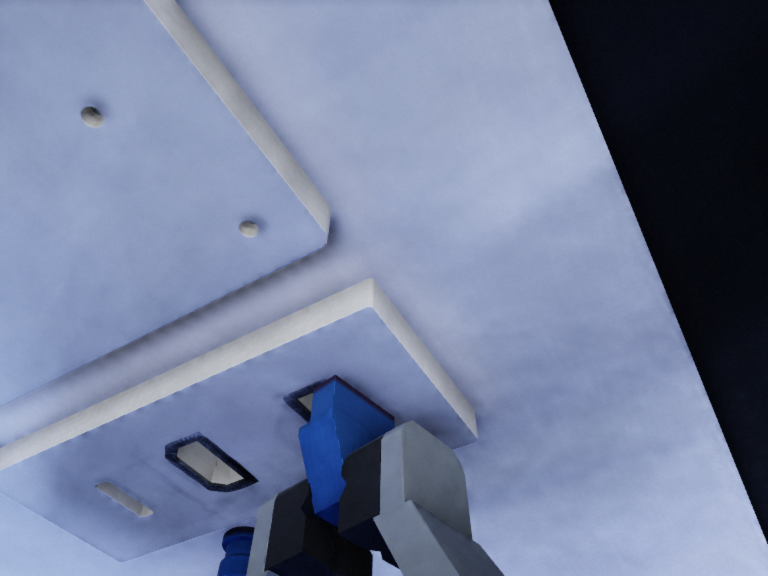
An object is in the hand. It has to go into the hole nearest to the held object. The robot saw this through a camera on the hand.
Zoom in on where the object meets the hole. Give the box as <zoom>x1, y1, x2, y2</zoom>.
<zoom>200, 260, 430, 490</zoom>
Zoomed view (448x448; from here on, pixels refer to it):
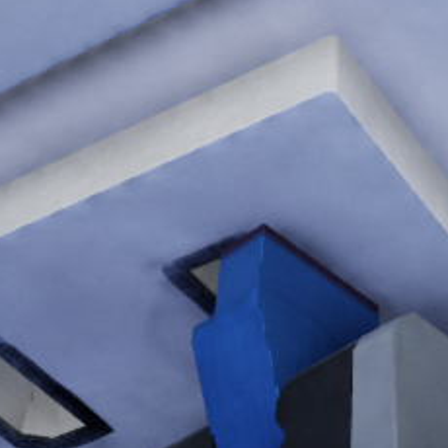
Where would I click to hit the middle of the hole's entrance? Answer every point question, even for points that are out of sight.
[260, 308]
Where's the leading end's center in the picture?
[301, 279]
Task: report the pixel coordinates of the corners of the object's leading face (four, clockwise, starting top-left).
[220, 251], [263, 222], [379, 306], [336, 331]
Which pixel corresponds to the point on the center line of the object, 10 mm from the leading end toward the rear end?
[299, 354]
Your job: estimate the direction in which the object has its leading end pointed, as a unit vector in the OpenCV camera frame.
[-0.01, -0.63, 0.78]
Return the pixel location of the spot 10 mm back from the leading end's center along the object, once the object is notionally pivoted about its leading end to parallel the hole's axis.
[297, 354]
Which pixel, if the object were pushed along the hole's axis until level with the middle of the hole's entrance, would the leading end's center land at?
[303, 251]
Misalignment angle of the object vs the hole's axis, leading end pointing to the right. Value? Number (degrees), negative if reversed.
-1
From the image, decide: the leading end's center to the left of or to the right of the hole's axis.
Right
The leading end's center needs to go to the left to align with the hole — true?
Yes
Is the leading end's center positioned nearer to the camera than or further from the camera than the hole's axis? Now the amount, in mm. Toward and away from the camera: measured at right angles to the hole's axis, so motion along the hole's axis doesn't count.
Nearer, 10.4 mm
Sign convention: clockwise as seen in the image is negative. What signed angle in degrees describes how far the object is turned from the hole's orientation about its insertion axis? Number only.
11
